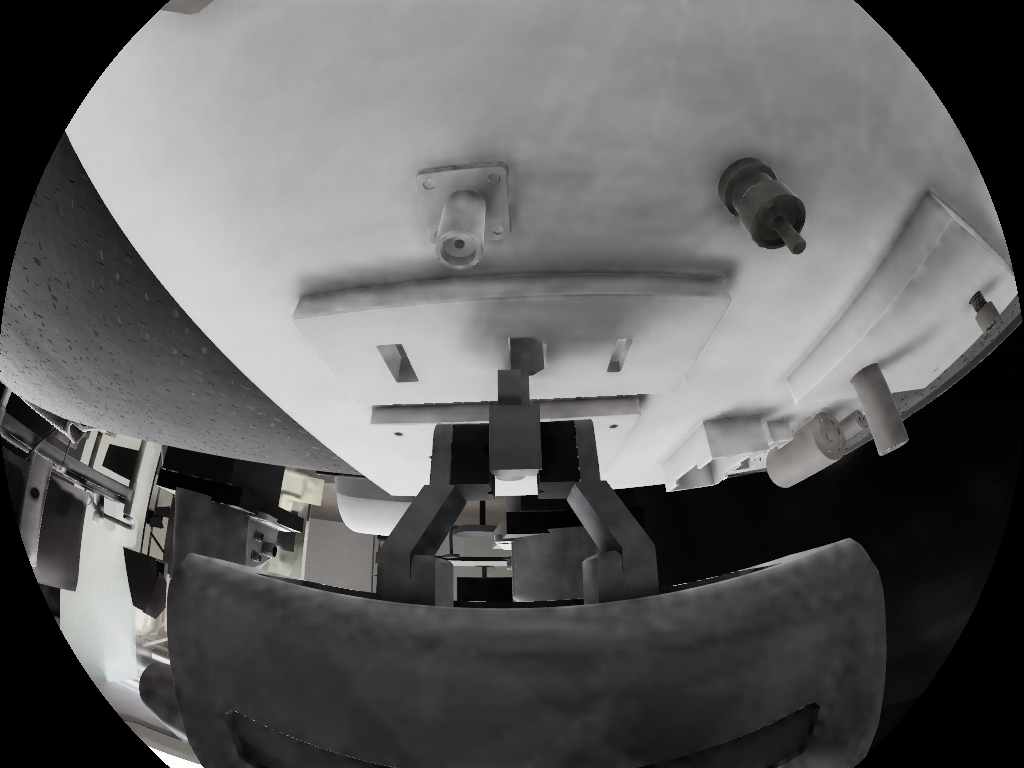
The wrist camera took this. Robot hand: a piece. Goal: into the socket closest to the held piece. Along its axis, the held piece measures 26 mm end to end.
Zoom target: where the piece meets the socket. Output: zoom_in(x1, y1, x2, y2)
zoom_in(390, 270, 620, 500)
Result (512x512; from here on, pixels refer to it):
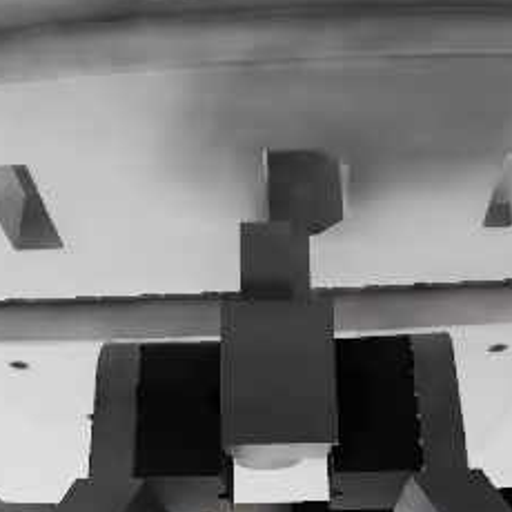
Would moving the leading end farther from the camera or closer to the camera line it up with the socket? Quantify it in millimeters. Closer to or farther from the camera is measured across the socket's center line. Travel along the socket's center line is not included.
Closer, 3.0 mm
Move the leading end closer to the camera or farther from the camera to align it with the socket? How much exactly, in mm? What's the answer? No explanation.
Closer, 3.0 mm
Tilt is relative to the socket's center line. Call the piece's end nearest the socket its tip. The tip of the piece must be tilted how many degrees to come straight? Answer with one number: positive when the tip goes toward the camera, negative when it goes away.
-11.8°
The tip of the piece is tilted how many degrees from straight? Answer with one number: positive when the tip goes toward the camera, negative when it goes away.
+11.8°
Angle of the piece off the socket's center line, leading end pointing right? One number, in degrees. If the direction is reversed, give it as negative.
0.8
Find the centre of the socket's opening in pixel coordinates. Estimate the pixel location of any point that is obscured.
(305, 196)
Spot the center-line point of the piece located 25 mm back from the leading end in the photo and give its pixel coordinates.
(278, 445)
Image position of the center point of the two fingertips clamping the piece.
(276, 348)
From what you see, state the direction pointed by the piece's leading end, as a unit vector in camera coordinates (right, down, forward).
[-0.02, -0.94, 0.33]
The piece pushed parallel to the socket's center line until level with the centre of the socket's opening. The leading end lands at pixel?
(273, 211)
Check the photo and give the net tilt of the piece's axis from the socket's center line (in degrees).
11.8 degrees
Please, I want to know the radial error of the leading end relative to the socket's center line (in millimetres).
5.2 mm
